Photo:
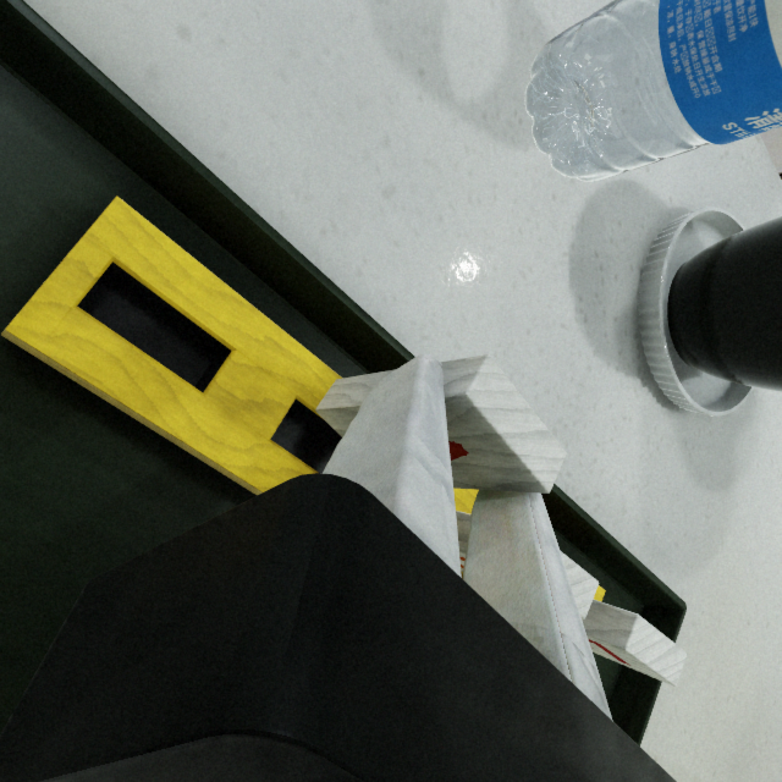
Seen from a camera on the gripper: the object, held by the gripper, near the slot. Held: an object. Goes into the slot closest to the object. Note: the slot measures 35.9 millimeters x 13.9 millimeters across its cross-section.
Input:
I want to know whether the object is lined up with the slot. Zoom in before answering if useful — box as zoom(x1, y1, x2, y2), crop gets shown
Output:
zoom(180, 280, 530, 630)
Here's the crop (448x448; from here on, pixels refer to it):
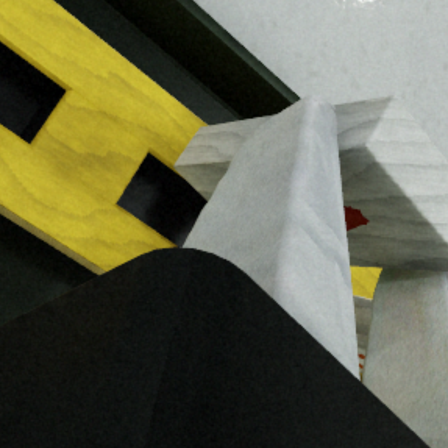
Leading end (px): [235, 196]
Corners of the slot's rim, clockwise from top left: [150, 149], [262, 233], [233, 286], [115, 204]
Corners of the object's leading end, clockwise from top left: [199, 124], [293, 221], [269, 263], [170, 167]
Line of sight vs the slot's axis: 30 degrees
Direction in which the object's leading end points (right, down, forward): [-0.64, 0.08, 0.77]
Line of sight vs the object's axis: 37 degrees
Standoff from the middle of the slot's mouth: 9 mm
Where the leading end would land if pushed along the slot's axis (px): [214, 193]
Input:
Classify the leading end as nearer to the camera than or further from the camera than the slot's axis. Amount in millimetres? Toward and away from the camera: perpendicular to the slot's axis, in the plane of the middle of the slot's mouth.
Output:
Further, 5 mm
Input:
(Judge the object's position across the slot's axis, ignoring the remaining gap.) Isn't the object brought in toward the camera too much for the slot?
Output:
No
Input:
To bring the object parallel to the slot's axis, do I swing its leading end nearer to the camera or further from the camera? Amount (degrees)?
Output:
Further, 4 degrees
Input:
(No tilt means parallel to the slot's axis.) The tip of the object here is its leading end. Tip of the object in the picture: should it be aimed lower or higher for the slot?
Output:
higher
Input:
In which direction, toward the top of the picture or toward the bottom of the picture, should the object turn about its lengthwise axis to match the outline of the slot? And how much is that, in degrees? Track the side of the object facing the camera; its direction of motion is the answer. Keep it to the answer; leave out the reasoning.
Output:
Down, 7 degrees
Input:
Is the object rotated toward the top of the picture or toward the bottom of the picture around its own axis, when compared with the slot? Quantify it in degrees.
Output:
Up, 7 degrees
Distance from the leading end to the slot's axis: 8 mm
